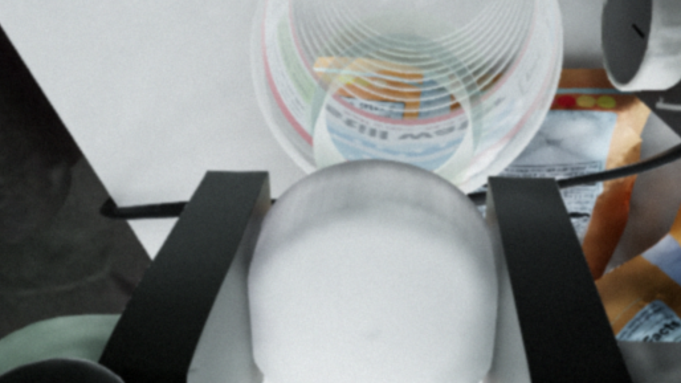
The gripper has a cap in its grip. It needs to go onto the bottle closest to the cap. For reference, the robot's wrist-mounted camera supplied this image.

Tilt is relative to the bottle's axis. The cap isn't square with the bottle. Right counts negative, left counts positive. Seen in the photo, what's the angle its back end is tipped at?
-2°
